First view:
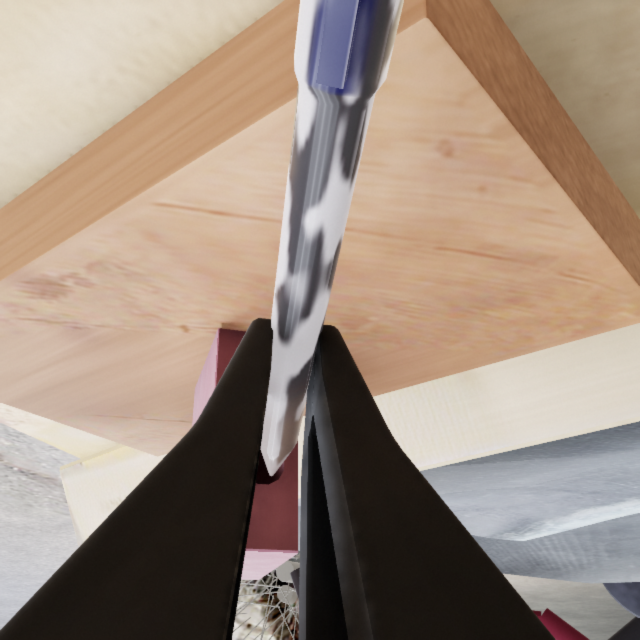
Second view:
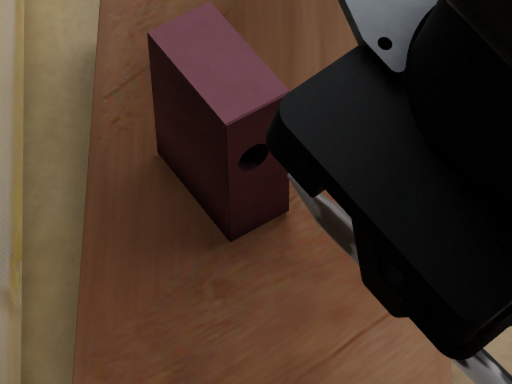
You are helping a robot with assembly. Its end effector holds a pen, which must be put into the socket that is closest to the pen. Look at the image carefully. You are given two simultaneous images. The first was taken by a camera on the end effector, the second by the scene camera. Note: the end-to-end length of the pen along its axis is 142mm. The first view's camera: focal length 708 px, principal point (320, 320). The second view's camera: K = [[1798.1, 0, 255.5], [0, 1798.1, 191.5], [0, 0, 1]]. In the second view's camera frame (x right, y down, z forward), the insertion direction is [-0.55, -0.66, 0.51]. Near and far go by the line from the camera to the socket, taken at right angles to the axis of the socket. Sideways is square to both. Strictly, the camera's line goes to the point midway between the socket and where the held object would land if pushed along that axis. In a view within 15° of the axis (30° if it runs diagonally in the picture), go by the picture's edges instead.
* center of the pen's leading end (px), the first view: (271, 474)
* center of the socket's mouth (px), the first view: (263, 462)
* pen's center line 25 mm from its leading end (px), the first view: (281, 414)
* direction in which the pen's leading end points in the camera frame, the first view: [-0.13, 0.62, 0.77]
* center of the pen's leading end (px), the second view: (287, 174)
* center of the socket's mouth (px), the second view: (253, 157)
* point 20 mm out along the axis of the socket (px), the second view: (292, 204)
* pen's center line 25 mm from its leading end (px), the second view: (349, 236)
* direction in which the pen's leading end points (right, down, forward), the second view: [-0.67, -0.68, 0.30]
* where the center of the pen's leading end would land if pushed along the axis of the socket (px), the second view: (257, 139)
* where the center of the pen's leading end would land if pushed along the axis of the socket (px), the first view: (256, 491)
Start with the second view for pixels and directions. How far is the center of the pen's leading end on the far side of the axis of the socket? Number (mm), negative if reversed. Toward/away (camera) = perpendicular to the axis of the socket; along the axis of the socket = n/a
-5.9
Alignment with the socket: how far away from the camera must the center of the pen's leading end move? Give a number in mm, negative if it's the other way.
5.9
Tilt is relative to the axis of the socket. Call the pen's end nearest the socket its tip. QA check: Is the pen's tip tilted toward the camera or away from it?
The tip is tilted 13° toward the camera.
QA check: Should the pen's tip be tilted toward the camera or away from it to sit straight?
The tip should be tilted 13° away from the camera.
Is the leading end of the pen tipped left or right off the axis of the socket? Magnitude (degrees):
4° left
